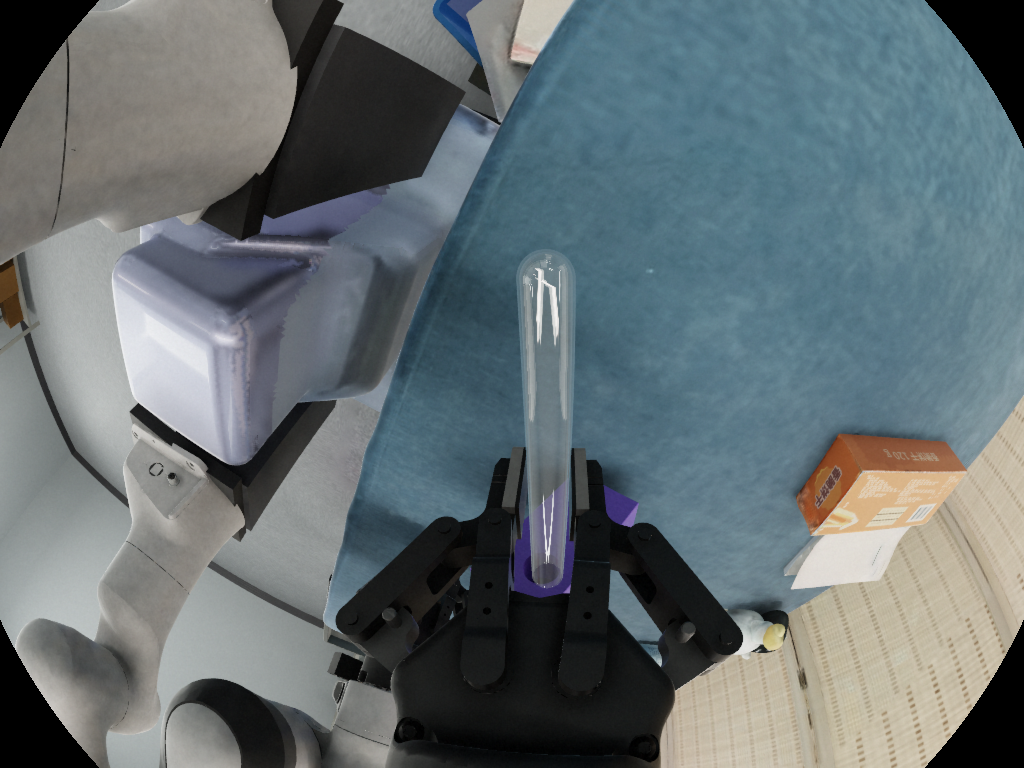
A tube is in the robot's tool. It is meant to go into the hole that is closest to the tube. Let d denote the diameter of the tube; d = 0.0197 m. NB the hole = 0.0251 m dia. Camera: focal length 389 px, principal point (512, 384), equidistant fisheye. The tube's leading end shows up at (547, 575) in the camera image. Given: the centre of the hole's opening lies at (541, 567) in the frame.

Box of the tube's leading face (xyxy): [532, 562, 562, 588]
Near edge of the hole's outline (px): (541, 584)
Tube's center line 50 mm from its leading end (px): (548, 531)
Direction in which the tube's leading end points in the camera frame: [0.06, 0.84, 0.54]
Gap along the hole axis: 6 mm
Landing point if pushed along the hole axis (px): (547, 579)
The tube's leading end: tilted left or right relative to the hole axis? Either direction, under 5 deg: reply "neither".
neither
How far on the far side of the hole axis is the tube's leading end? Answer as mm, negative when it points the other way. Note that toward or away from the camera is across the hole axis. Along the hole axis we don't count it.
-9
